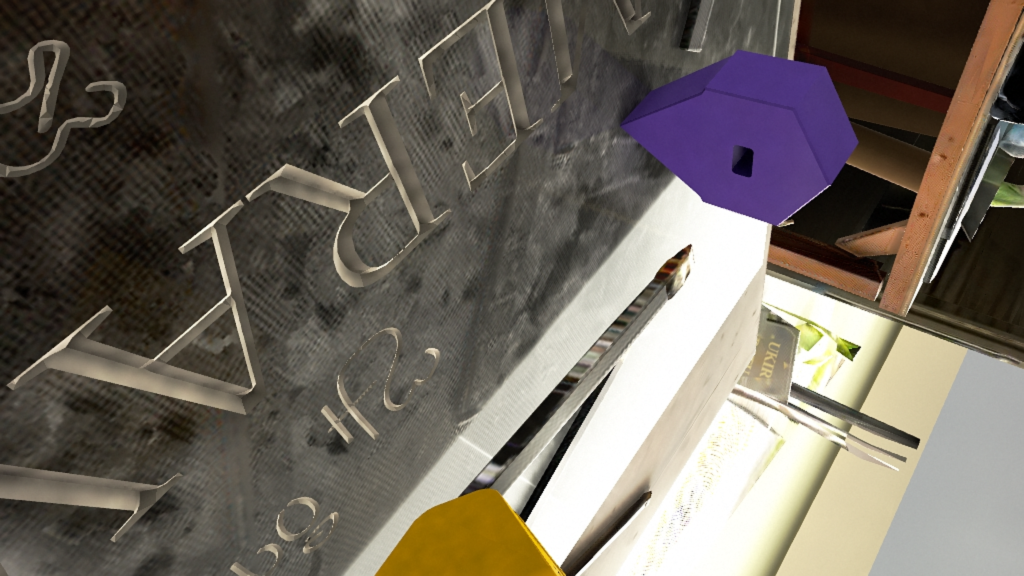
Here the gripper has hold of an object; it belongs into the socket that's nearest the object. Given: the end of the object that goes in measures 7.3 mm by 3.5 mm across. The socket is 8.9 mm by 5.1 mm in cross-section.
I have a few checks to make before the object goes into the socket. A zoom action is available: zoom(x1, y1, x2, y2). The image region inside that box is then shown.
zoom(590, 110, 840, 360)
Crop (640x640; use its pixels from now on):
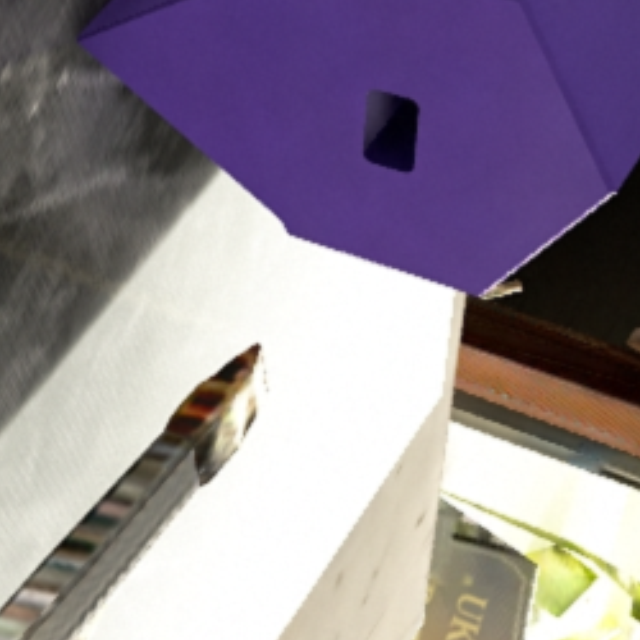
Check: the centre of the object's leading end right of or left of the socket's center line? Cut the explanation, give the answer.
right
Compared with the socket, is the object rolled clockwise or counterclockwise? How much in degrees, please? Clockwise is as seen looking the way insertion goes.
counterclockwise, 3°
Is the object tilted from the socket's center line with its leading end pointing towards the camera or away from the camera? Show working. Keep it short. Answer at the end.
If it were straight, the object would be seen about 54° from end-on
It's seen about 61° from end-on
Its rear end leans 61 - 54 = 7° away from the camera, so its leading end points towards the camera
Final answer: towards
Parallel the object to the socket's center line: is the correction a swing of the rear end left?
no
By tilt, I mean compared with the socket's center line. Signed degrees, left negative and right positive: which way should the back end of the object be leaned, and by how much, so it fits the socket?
+4°
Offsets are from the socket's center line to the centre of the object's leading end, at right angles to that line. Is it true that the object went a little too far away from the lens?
No
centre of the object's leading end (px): [262, 367]
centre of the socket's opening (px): [390, 131]
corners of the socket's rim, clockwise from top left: [366, 86], [420, 101], [413, 175], [362, 160]
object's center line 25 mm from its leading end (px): [77, 580]
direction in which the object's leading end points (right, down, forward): [0.66, -0.69, 0.29]
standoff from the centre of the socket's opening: 32.6 mm
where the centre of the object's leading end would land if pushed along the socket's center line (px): [436, 132]
